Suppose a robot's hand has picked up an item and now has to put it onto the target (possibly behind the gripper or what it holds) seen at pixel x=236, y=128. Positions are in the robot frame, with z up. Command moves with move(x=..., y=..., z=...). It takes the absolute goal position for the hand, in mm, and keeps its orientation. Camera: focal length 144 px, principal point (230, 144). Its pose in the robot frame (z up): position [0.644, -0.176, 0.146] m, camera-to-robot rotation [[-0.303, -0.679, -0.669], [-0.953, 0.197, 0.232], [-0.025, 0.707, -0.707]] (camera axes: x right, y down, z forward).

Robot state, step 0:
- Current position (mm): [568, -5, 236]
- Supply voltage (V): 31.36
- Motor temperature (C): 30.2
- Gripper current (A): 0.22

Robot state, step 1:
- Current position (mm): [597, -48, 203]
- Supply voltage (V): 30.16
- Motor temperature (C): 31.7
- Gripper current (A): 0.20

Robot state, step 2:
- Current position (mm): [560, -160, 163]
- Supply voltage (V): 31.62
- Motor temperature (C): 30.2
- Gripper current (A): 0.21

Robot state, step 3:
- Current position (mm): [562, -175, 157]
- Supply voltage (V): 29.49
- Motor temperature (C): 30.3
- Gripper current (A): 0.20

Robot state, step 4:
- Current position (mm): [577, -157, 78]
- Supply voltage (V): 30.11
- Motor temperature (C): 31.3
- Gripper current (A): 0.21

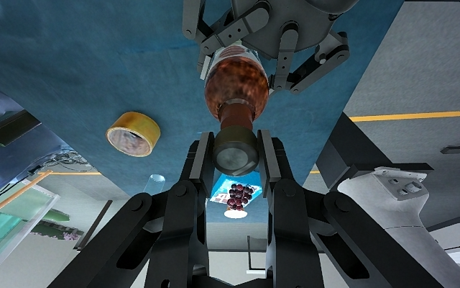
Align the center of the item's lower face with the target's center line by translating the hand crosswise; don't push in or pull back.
move(x=579, y=-158, z=78)

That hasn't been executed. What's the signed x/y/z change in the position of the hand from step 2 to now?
[17, 3, -85]

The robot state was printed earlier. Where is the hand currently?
[577, -157, 78]

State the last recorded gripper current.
0.21 A
